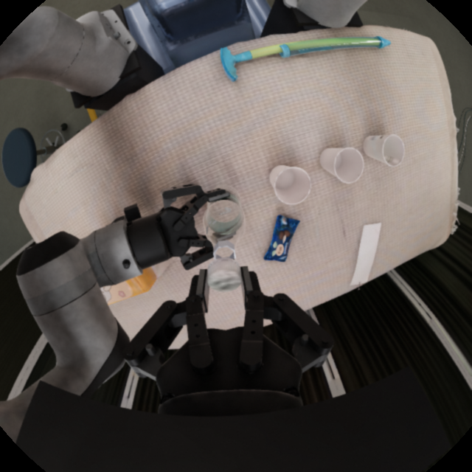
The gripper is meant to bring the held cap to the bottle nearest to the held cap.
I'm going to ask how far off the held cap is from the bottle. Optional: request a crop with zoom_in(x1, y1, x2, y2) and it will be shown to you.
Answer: zoom_in(180, 210, 280, 310)
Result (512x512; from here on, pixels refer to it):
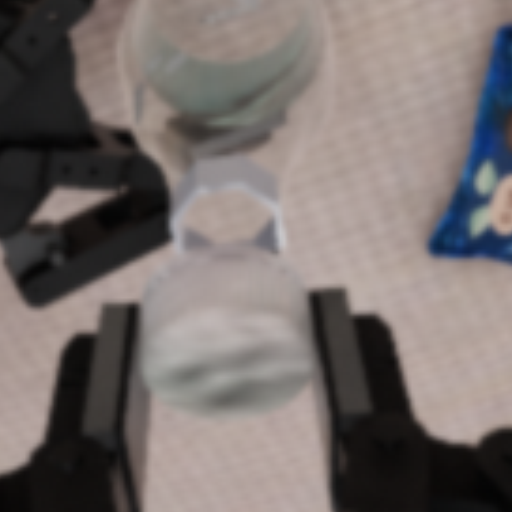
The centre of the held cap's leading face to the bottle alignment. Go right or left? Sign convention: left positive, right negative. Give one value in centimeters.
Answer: -0.1
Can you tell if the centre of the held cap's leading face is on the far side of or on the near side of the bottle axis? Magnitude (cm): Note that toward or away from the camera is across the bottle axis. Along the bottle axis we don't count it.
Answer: 0.8 cm to the near side
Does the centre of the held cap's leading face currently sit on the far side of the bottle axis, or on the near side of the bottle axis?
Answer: Near side
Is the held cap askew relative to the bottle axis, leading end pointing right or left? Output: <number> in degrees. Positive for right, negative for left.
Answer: -2
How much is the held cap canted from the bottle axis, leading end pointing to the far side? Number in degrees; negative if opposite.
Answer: -12
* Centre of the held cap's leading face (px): [225, 302]
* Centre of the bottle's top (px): [227, 233]
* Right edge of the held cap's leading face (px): [308, 300]
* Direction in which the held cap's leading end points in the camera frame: [-0.07, -0.63, 0.77]
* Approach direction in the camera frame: [-0.05, -0.45, 0.89]
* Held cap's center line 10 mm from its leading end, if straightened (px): [225, 334]
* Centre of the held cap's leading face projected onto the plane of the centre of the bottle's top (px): [225, 202]
